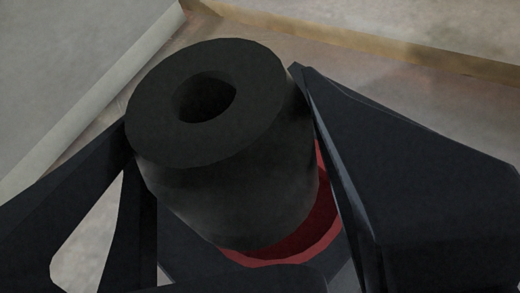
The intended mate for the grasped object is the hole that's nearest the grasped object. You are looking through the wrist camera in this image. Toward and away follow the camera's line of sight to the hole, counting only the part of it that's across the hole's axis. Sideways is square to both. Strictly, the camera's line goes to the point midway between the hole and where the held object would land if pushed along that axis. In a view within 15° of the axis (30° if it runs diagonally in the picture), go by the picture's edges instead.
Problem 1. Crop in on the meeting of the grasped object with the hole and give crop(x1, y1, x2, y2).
crop(150, 3, 440, 293)
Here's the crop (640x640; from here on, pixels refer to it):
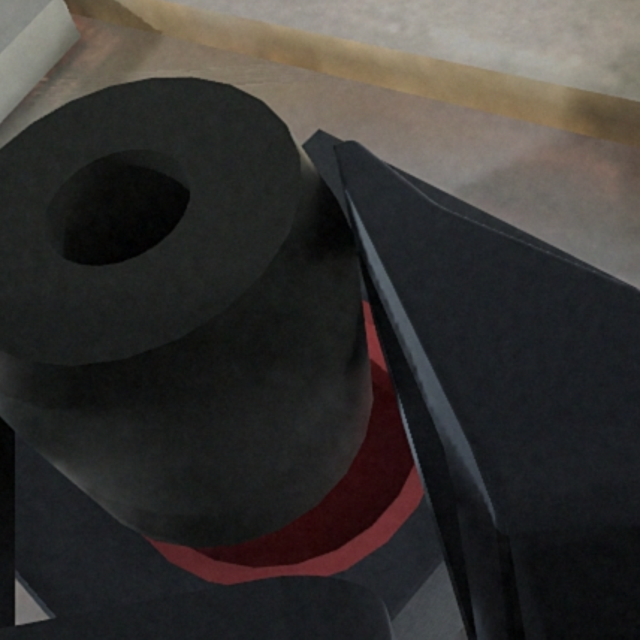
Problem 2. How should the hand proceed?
Move the grasped object 6 mm right and 3 mm to the far side. Then slide it straight in.
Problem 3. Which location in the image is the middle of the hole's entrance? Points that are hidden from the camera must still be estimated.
(272, 422)
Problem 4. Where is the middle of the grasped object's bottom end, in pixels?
(220, 400)
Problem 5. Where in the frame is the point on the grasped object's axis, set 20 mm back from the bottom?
(182, 329)
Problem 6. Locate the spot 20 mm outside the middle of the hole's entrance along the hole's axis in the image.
(244, 364)
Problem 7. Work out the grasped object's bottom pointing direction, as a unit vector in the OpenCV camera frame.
[0.24, 0.57, 0.79]
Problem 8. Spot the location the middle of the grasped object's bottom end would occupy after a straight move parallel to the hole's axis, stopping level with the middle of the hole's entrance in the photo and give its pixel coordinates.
(249, 453)
